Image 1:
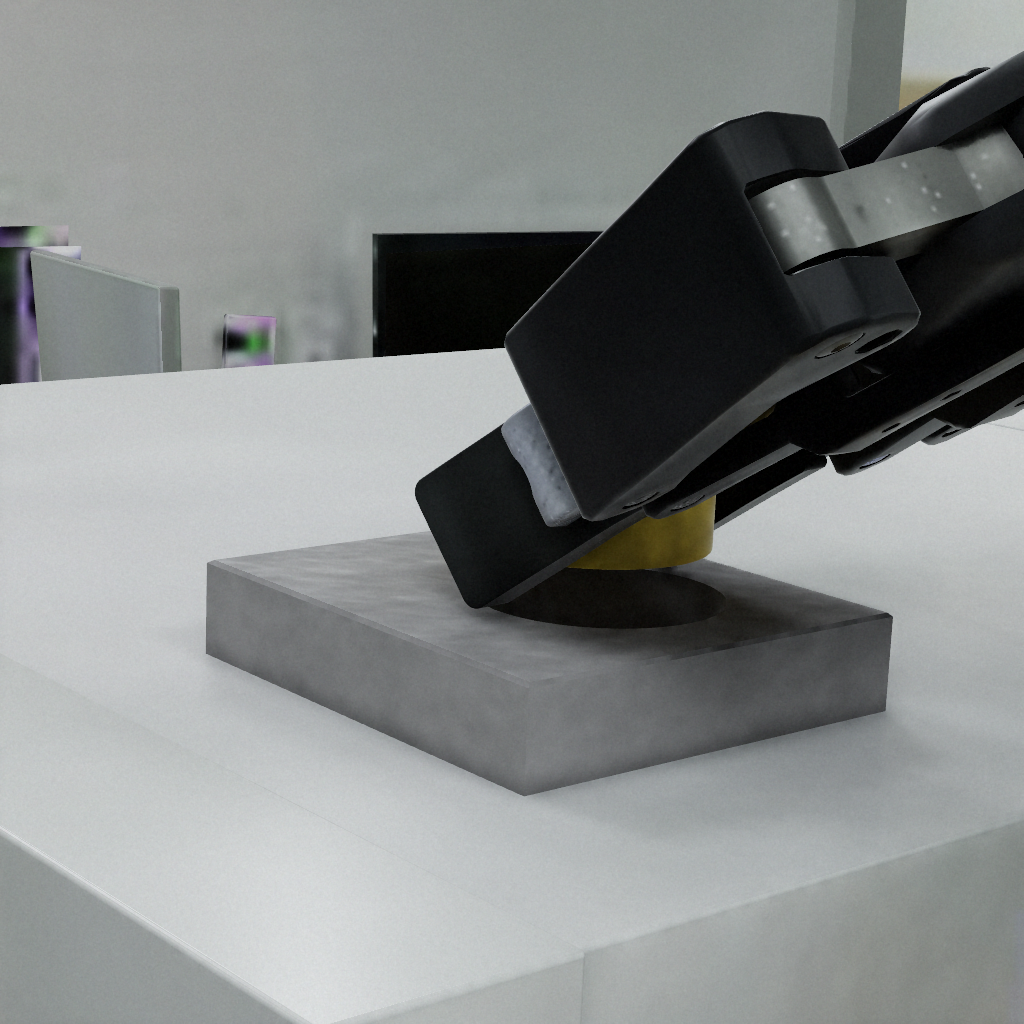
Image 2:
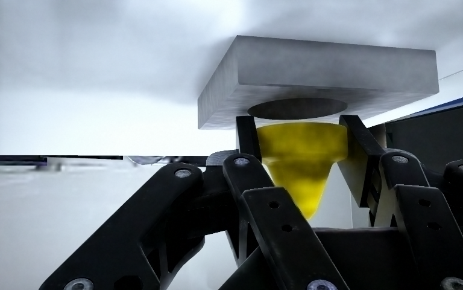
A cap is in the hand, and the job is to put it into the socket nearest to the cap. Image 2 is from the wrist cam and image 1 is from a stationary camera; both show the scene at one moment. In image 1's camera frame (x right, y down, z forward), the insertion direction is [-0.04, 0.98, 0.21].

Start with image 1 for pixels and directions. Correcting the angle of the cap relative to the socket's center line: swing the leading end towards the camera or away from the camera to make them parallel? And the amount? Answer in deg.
Away, 1 degree

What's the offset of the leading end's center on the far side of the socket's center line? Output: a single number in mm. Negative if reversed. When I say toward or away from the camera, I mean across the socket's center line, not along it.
1
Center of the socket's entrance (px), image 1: x=598, y=594
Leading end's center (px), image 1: x=589, y=542
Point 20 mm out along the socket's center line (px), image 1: x=605, y=469
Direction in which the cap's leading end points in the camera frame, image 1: [-0.05, 0.98, 0.20]
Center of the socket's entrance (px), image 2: x=296, y=110
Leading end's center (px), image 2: x=298, y=130
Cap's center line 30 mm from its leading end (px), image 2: x=300, y=205
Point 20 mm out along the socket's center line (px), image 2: x=298, y=159
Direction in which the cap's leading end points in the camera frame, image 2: [-0.01, -0.99, 0.13]
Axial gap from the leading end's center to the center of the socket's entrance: 8 mm
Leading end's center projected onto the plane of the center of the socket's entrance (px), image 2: x=297, y=111
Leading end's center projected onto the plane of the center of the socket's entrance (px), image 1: x=586, y=593

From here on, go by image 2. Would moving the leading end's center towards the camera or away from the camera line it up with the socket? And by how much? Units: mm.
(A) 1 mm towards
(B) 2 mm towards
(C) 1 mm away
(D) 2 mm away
B

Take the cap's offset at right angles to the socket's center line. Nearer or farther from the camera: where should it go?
nearer
